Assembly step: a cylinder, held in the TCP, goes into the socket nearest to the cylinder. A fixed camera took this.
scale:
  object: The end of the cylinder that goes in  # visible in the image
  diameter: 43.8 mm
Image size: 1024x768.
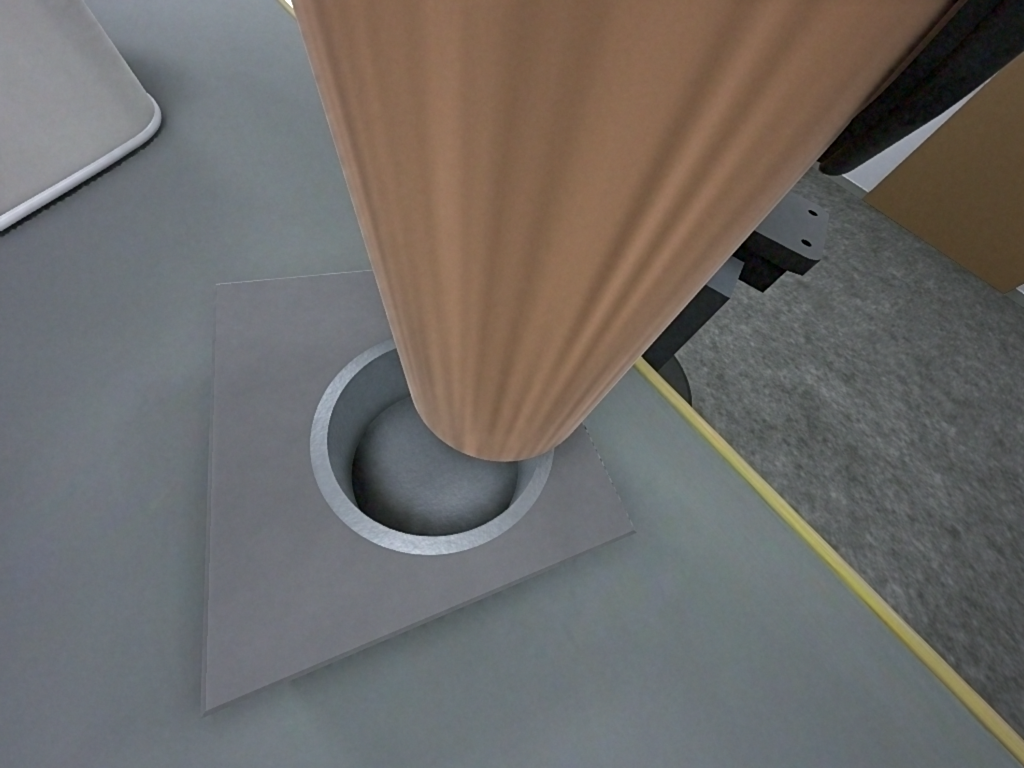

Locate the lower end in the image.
[502, 372]
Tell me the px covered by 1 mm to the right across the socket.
4.5
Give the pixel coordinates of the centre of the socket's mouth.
[441, 424]
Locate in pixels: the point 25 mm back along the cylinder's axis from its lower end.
[516, 306]
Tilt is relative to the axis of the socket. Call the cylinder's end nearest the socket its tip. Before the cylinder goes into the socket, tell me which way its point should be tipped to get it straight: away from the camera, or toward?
Toward
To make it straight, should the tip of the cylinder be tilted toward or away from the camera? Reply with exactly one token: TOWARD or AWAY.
TOWARD
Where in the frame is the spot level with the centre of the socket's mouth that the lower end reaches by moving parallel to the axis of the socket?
[499, 378]
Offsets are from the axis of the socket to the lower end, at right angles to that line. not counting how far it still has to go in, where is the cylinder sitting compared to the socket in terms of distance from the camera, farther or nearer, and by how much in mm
farther, 15.0 mm
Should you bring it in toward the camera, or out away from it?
In toward the camera
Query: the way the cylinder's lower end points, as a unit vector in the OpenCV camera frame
[-0.13, 0.44, 0.89]
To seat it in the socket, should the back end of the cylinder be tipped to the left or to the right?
right
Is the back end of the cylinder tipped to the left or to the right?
left
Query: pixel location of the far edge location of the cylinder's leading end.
[513, 301]
